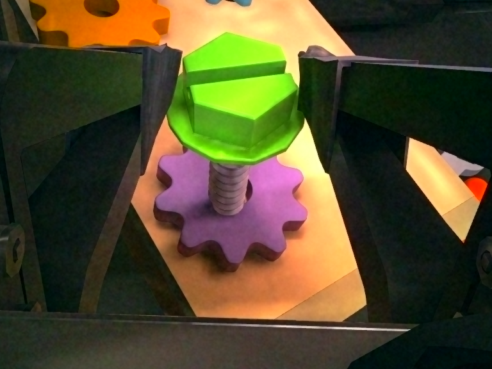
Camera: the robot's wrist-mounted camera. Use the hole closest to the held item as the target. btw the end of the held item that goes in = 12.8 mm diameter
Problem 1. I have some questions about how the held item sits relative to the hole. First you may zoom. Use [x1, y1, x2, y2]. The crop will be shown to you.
[130, 90, 310, 270]
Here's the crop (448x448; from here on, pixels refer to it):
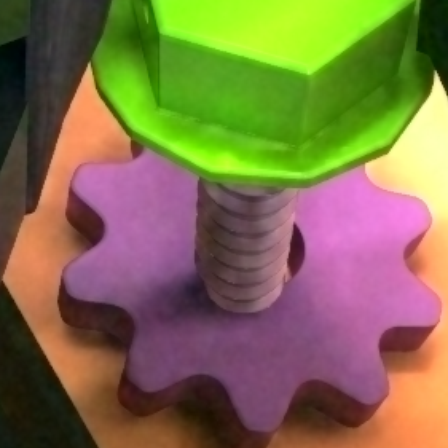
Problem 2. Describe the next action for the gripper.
Swing the held item's rear end 8 degrees right, pivoting on its bottom. Move the held item 7.2 mm farther from the camera. Then slide it straight in.
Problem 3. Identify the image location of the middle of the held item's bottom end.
(242, 278)
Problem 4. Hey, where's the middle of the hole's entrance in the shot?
(257, 243)
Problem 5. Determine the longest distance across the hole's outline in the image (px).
98 px
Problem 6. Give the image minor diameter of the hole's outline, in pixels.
83 px
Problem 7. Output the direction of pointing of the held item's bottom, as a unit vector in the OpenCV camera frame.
[-0.09, 0.52, 0.85]
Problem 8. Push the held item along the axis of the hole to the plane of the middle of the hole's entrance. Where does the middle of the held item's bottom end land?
(239, 285)
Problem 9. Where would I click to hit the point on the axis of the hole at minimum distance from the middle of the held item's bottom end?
(260, 235)
